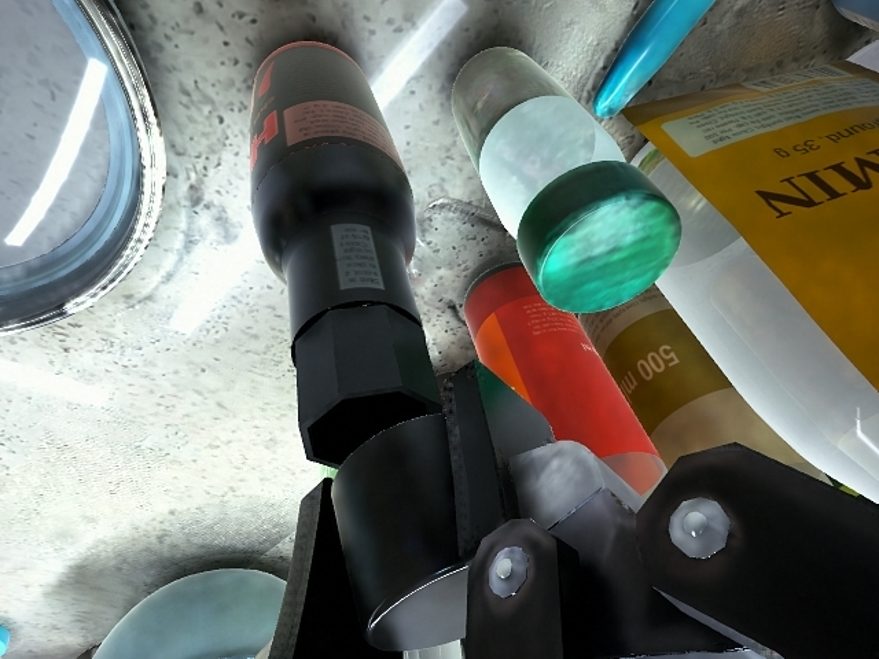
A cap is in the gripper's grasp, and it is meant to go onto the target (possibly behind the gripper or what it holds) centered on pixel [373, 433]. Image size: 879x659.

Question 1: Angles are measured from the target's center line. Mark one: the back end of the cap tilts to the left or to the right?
right
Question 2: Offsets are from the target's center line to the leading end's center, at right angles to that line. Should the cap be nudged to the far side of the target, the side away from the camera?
No
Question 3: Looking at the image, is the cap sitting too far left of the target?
No
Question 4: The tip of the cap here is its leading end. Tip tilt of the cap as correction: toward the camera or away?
As correction, the tip should be tilted 2° toward the camera.
